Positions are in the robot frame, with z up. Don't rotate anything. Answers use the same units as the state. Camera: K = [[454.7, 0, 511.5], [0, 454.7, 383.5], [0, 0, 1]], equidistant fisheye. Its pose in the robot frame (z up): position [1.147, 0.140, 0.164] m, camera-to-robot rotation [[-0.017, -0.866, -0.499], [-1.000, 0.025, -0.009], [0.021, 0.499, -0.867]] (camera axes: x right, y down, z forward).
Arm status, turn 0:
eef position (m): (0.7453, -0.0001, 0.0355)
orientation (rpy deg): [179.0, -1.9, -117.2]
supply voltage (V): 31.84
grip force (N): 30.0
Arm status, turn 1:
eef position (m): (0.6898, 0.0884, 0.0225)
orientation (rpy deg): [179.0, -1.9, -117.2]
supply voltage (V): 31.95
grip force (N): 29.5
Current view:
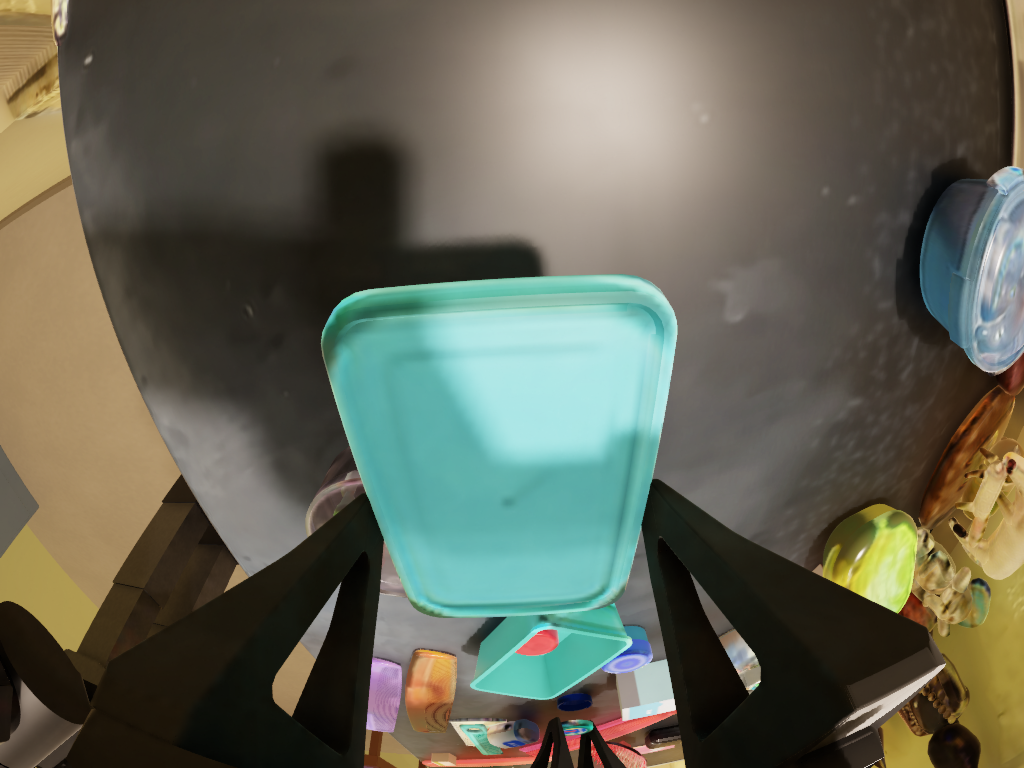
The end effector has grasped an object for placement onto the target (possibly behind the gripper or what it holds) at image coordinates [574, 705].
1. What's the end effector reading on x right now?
0.6898
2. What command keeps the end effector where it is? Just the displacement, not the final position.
(0.0000, 0.0000, 0.0000)
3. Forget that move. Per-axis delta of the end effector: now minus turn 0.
(-0.0555, 0.0885, -0.0130)
